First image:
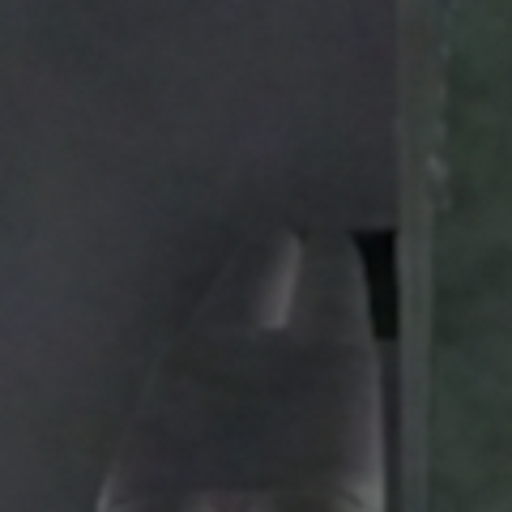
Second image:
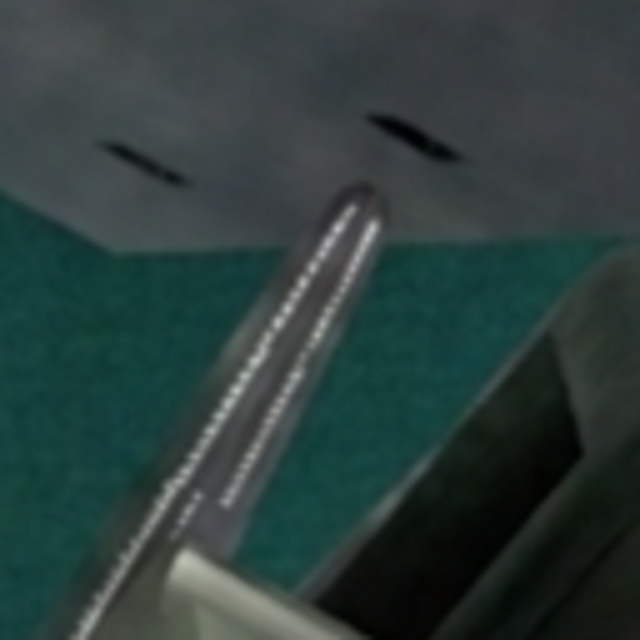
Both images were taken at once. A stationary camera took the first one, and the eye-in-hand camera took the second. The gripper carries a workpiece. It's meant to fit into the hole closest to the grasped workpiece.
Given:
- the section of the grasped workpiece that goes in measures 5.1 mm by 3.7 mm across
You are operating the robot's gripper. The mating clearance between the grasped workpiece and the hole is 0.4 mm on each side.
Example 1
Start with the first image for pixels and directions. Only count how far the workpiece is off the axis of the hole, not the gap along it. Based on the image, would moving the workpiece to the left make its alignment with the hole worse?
Yes
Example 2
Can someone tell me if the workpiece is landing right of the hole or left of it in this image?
It's landing left of it.
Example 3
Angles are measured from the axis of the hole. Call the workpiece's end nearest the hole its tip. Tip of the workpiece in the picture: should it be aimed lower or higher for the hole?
lower
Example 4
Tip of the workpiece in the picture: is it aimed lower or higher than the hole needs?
higher
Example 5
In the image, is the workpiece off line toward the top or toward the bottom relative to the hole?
Toward the top
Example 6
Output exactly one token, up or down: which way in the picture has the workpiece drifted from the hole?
up
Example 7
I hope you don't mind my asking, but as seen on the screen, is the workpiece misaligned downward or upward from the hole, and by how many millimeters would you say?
Upward, 1 mm
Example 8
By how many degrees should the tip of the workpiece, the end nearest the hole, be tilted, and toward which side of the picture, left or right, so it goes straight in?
3° to the left
